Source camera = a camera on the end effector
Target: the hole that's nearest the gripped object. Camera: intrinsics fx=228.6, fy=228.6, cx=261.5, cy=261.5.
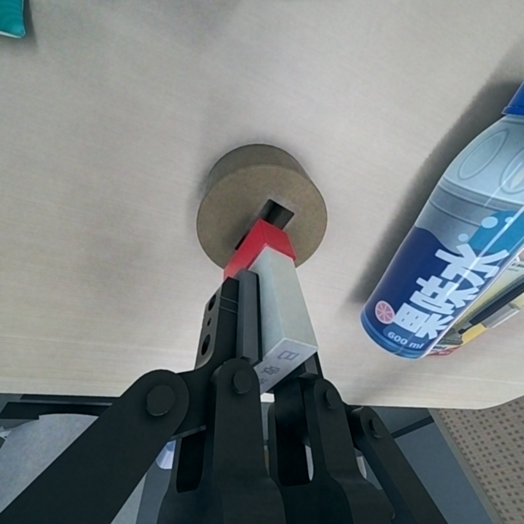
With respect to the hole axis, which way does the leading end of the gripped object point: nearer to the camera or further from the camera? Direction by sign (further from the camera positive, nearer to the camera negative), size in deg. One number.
2
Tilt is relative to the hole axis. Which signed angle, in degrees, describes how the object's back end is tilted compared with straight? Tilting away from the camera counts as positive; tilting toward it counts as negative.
-2°
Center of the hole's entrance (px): (263, 232)
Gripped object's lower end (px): (253, 253)
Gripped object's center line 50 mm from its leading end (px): (265, 331)
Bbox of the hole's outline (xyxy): [233, 198, 295, 260]
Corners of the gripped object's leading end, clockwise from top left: (259, 217), (287, 233), (249, 282), (222, 271)
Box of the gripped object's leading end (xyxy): [222, 217, 287, 282]
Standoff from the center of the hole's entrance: 17 mm
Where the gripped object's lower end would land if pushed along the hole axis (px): (251, 235)
